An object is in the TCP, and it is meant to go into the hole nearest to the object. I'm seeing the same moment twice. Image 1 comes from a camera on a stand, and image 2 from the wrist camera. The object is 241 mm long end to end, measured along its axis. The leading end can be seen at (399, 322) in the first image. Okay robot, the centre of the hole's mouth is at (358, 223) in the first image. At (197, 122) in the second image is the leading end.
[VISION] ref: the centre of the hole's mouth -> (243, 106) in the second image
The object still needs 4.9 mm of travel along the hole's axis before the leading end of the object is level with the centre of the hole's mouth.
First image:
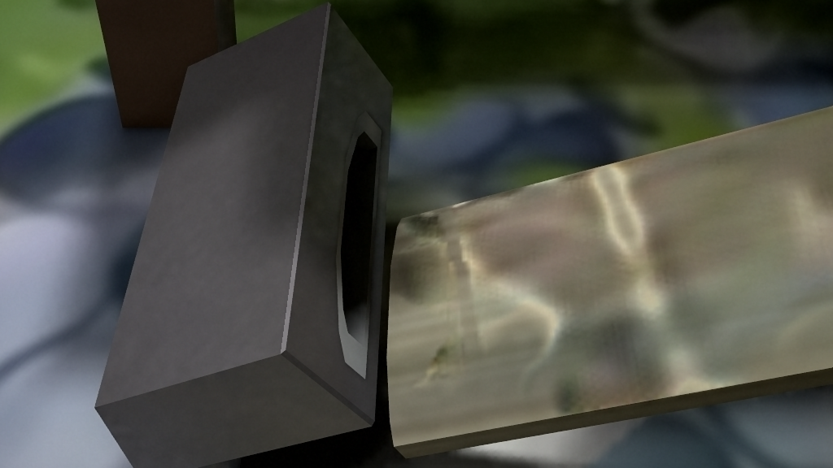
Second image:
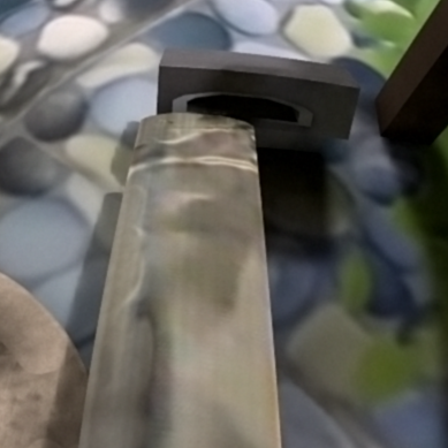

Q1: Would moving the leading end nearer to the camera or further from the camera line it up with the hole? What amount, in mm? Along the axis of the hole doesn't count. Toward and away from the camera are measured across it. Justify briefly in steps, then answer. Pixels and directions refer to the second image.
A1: The second image: leading end at (197, 122), hole at (243, 106)
The first image: leading end at (399, 322), hole at (358, 223)
Let g be the gap along the axis, d the offset away from the second image's camera, and s the offset to the right in the second image
s ≈ -19.2 mm
In the second image it looks 4.4 mm out along the axis: 0.31 g + 0.94 d + 0.12 s = 4.4
In the first image it looks 1.1 mm out along the axis: 0.9 g + 0.35 d + 0.27 s = 1.1
Solving: g = 4.8 mm, d = 5.5 mm
=> 5.5 mm nearer
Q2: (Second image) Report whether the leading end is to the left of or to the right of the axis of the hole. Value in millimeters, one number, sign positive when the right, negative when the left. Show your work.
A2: Leading end at (197, 122), hole at (243, 106)
Gap along the axis ≈ 4.9 mm
Pushed straight in, it lands at (197, 119)
Its miss has a component of 46.3 px to the left
Scale that way ≈ 2.41 px/mm
Offset = 46.3 / 2.41 = 19.2 mm
=> -19.2
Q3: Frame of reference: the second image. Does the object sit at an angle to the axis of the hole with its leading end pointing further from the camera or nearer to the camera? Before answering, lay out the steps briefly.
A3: If it were straight, the object would be seen about 19° from end-on
It's seen about 25° from end-on
Its back end leans 25 - 19 = 6° further from the camera, so its leading end points nearer to the camera
=> nearer
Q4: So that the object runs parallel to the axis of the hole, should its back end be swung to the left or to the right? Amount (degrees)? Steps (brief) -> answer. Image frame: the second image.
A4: Leading end at (197, 122)
50 mm back along its center line: (193, 181)
If it were straight, that would be at (193, 169)
The difference has a component of 0.9 px to the left
At about 2.91 px/mm, that's 0.9 / 2.91 = 0.3 mm
Its back end leans asin(0.3 / 50) = 0° that way
=> 0°
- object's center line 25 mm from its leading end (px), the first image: (538, 291)
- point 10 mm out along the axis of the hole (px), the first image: (405, 207)
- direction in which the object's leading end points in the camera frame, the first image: [-0.92, 0.24, 0.32]
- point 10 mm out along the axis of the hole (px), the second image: (244, 113)
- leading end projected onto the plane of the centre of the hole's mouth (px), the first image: (374, 329)
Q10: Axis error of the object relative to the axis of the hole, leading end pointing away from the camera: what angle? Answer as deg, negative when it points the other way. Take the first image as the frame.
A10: -4
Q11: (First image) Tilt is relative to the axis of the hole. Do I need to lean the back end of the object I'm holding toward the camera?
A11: Yes.
